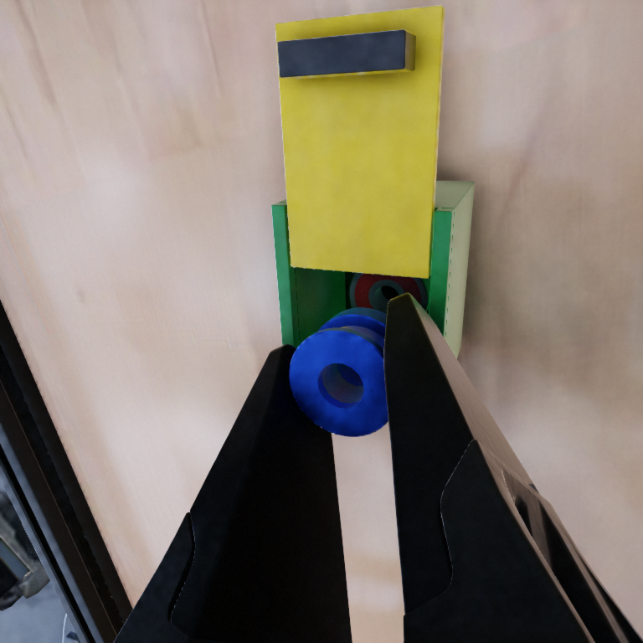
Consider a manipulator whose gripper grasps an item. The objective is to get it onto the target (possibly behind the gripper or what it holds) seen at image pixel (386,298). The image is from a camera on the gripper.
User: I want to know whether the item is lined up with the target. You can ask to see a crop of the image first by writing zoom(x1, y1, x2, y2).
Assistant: zoom(250, 220, 480, 450)
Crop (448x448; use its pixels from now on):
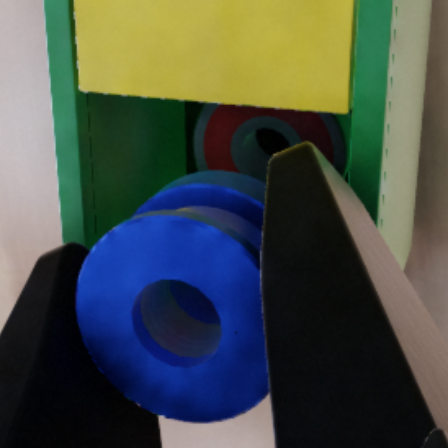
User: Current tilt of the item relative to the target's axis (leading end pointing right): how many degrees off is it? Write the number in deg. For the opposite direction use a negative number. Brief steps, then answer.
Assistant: Leading end at (226, 265)
10 mm back along its center line: (191, 305)
If it were straight, that would be at (193, 313)
The difference has a component of 2.7 px left
At about 10.57 px/mm, that's 2.7 / 10.57 = 0.3 mm
Its tail end leans asin(0.3 / 10) = 2° that way, so its leading end points right
Answer: 2
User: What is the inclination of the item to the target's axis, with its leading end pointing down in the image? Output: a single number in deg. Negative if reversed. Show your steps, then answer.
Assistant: Leading end at (226, 265)
10 mm back along its center line: (191, 305)
If it were straight, that would be at (193, 313)
The difference has a component of 7.6 px up in the image
At about 9.41 px/mm, that's 7.6 / 9.41 = 0.8 mm
Its tail end leans asin(0.8 / 10) = 5° that way, so its leading end points down in the image
Answer: 5
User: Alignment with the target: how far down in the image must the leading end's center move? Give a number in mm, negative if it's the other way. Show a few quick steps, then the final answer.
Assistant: Leading end at (226, 265), target at (266, 152)
Gap along the axis ≈ 22.8 mm
Pushed straight on, it lands at (282, 180)
Its miss has a component of 26.1 px down in the image
Scale that way ≈ 7.7 px/mm
Offset = 26.1 / 7.7 = 3.4 mm
Answer: -3.4
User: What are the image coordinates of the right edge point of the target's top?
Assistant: (346, 163)
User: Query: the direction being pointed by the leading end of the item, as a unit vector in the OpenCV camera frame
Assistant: [0.39, -0.31, 0.87]
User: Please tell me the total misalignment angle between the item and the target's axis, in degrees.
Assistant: 5 degrees
